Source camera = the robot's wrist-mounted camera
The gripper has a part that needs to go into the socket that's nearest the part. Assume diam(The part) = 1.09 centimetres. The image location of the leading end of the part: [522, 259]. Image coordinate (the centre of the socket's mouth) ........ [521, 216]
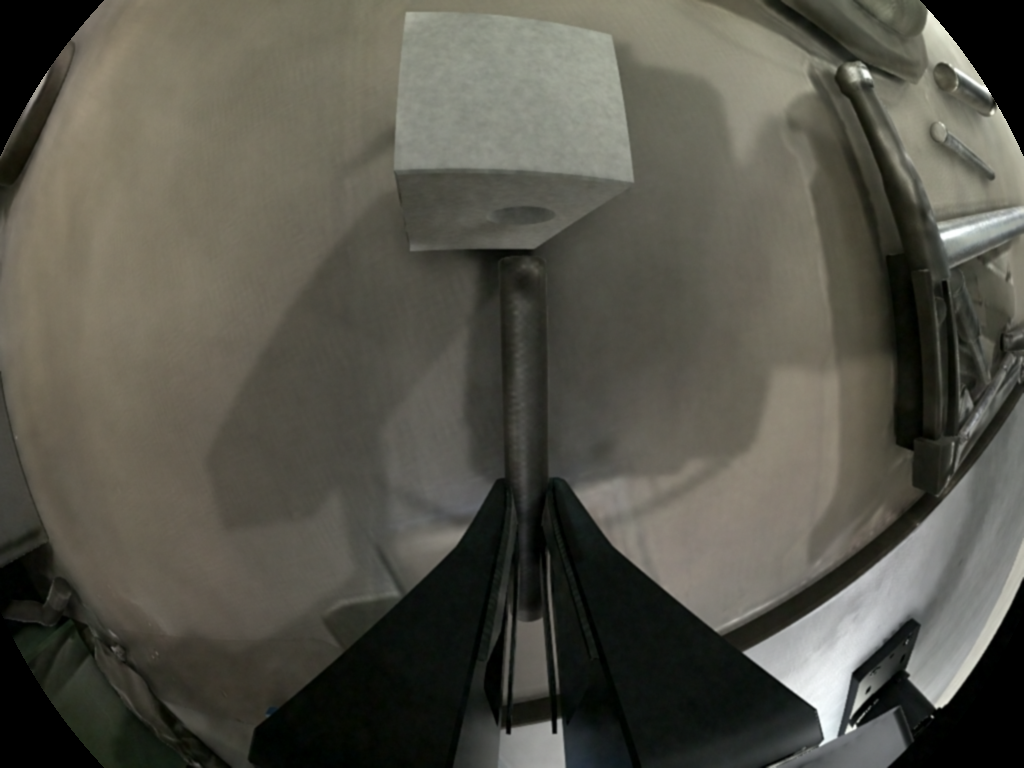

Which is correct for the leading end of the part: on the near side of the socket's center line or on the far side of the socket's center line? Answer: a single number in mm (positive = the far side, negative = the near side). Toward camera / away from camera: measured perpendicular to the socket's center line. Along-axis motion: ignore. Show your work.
Leading end at [522, 259], socket at [521, 216]
Gap along the axis ≈ 9.1 mm
Pushed straight in, it lands at [520, 221]
Its miss has a component of 4.9 px to the far side
Scale that way ≈ 1.14 px/mm
Offset = 4.9 / 1.14 = 4.3 mm
Answer: 4.3

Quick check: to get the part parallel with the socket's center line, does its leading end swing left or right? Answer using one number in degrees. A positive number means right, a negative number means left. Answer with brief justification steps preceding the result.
Leading end at [522, 259]
50 mm back along its center line: [526, 469]
If it were straight, that would be at [529, 468]
The difference has a component of 2.4 px left
At about 4.08 px/mm, that's 2.4 / 4.08 = 0.6 mm
Its rear end leans asin(0.6 / 50) = 1° that way, so its leading end points right
Answer: -1
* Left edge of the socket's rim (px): [486, 218]
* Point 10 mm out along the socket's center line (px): [522, 259]
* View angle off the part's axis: 80°
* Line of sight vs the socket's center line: 74°
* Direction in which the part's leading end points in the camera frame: [-0.03, -0.99, -0.15]
